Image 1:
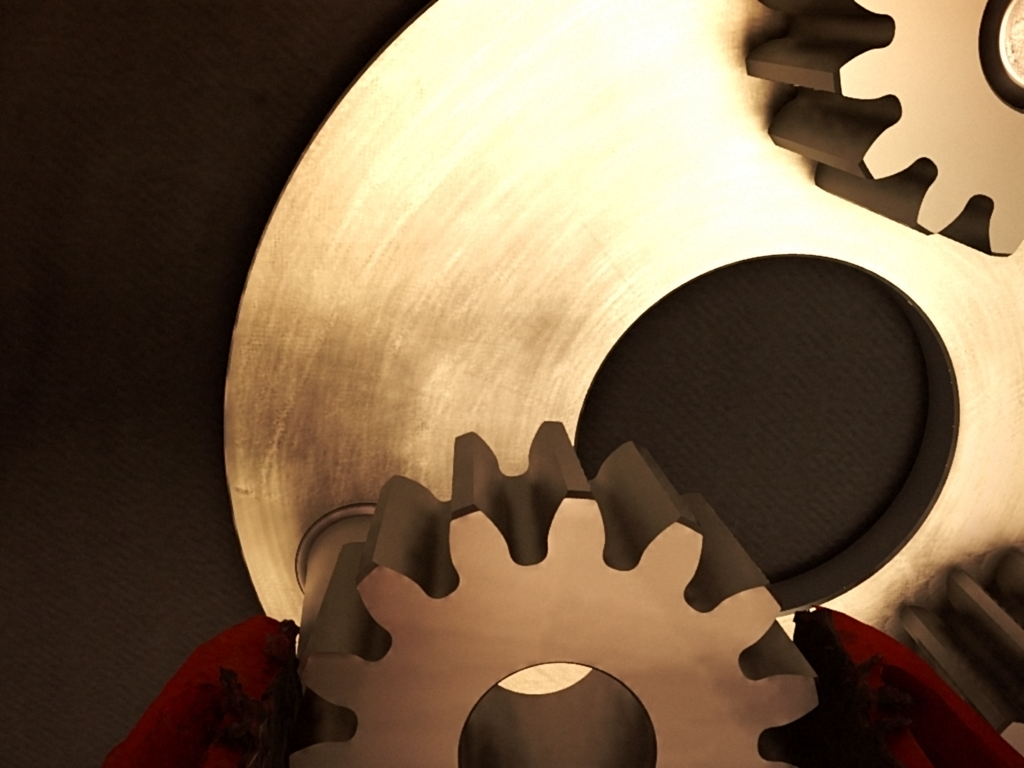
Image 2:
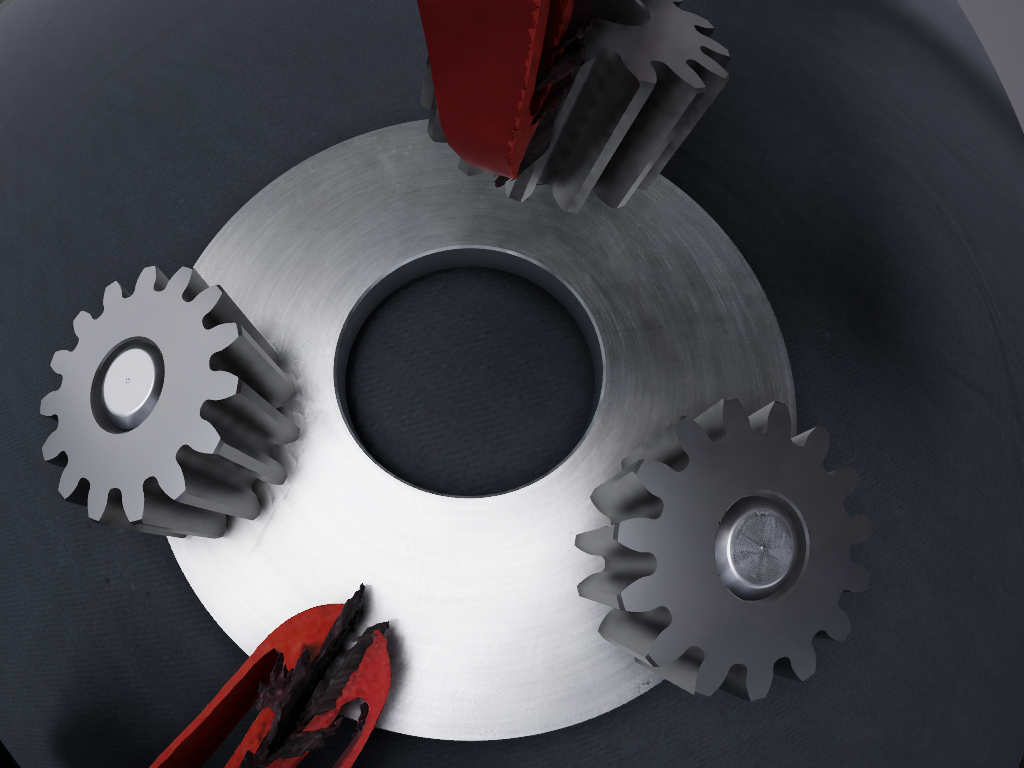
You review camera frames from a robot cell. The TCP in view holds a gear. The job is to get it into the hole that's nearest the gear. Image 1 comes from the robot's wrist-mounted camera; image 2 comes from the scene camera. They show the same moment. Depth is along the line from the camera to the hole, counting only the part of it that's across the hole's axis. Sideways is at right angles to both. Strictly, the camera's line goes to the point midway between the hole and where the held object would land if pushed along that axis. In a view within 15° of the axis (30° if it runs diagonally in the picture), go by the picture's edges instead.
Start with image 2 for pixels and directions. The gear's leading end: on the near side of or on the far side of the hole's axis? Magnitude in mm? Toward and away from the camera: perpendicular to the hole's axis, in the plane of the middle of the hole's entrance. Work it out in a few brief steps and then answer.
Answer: Image 2: leading end at (544, 119), hole at (469, 358)
Image 1: leading end at (536, 623), hole at (769, 448)
Let g be the gap along the axis, d the offset away from image 2's camera, and s the offset to the right in image 2
s ≈ 9.3 mm
In image 2 it looks 40.8 mm out along the axis: 0.39 g + 0.91 d - 0.12 s = 40.8
In image 1 it looks -1.2 mm out along the axis: 0.52 g - 0.25 d - 0.82 s = -1.2
Solving: g = 28.6 mm, d = 33.8 mm
=> Far side, 33.8 mm
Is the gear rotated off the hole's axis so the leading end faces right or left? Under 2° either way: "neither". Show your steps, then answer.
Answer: Leading end at (544, 119)
20 mm back along its center line: (585, 26)
If it were straight, that would be at (560, 20)
The difference has a component of 25.7 px right
At about 6.93 px/mm, that's 25.7 / 6.93 = 3.7 mm
Its tail end leans asin(3.7 / 20) = 11° that way, so its leading end points left
=> Left
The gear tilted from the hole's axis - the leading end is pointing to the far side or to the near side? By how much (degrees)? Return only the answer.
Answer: 0°
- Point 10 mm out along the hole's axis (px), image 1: (797, 481)
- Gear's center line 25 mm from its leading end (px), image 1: (557, 751)
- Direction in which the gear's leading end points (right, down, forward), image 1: [-0.04, -0.18, 0.98]
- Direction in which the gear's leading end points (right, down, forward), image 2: [-0.25, 0.32, 0.91]
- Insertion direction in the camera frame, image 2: [-0.07, 0.35, 0.94]
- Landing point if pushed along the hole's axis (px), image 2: (528, 221)
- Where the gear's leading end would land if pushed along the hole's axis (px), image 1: (505, 498)
